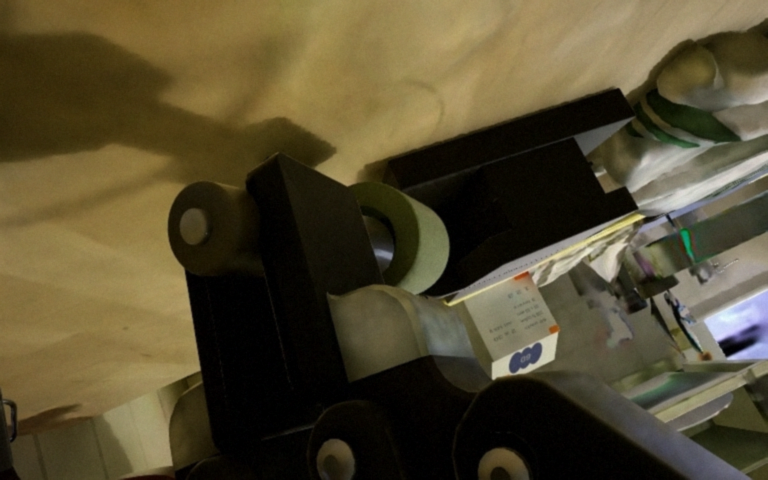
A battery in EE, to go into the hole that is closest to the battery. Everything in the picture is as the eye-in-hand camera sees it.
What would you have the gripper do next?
Swing the battery's back end 3° toward the top of the picture and 4° nearer to the camera, pivoting on its leading end. Shift the battery 1.7 mm toward the top of the picture and 3.3 mm further from the camera. Then push it straight in.
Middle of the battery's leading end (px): [368, 247]
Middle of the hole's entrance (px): [364, 238]
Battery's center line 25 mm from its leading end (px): [306, 241]
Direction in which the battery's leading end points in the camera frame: [0.43, 0.05, 0.90]
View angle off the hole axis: 24°
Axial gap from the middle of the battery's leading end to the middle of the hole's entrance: 4.1 mm
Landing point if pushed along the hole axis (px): [375, 248]
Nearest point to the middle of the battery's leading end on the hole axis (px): [357, 236]
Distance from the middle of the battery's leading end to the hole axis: 3.7 mm
